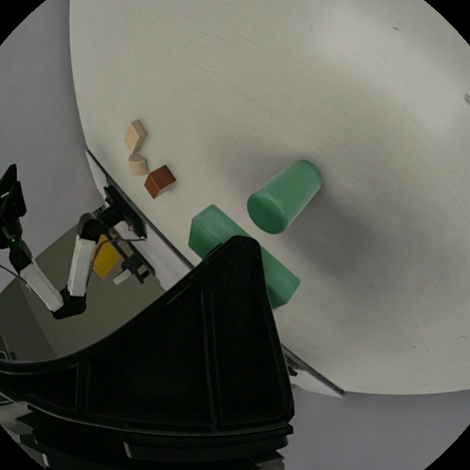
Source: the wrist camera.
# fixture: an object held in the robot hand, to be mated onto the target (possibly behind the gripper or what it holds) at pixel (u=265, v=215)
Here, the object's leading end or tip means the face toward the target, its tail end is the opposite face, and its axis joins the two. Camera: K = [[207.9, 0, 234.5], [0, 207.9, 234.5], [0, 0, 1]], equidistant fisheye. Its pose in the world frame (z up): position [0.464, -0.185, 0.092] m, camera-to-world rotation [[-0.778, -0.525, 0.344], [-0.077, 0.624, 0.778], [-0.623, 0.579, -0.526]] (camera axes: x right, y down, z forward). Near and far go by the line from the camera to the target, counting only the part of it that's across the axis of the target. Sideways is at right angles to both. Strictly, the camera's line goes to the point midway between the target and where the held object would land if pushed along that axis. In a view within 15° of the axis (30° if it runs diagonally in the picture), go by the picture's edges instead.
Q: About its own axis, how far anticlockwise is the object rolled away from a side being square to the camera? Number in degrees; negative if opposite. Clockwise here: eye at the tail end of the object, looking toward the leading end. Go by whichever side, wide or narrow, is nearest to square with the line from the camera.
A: 3
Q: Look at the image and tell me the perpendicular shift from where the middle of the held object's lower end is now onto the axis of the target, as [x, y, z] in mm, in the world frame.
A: [6.8, -5.3, 0.0]
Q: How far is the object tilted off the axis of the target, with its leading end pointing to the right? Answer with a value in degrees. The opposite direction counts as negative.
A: 0
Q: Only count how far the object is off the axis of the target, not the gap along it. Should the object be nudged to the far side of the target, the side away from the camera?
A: No
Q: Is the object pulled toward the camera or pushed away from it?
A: pushed
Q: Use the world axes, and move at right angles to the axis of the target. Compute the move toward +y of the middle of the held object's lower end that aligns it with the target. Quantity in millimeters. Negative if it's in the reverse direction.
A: -5.3
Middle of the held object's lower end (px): (248, 252)
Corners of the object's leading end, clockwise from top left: (213, 201), (303, 280), (277, 294), (205, 230)
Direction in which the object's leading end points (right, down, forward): [0.62, -0.58, 0.53]
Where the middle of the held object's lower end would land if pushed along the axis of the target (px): (272, 226)
